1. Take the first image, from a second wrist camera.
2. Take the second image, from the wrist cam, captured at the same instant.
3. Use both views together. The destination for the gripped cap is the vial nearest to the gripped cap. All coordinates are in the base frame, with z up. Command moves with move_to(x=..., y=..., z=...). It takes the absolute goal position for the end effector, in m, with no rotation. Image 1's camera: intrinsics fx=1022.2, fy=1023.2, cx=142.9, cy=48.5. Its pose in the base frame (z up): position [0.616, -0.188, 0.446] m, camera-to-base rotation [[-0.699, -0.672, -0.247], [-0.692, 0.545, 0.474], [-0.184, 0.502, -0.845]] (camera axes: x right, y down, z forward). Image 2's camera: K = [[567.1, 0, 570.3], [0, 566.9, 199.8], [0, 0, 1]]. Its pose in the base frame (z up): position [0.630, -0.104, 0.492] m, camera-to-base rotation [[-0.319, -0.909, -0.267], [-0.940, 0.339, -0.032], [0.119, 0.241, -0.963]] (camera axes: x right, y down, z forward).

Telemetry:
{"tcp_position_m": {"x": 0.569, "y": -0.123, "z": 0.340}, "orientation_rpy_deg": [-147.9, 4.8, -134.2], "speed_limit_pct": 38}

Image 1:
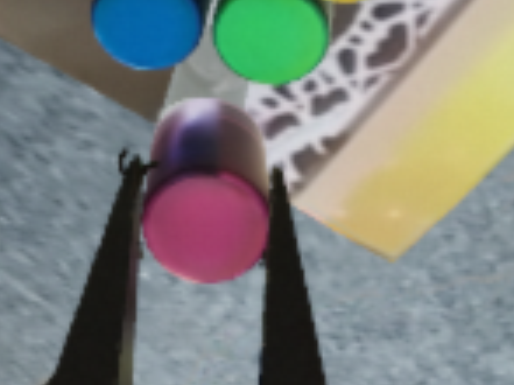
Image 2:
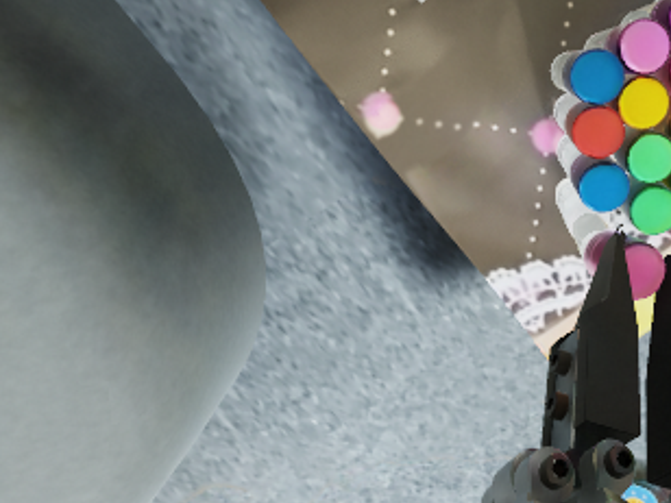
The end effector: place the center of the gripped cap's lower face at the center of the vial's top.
move_to(x=0.570, y=-0.121, z=0.335)

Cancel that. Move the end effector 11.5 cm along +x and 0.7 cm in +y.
move_to(x=0.684, y=-0.116, z=0.340)
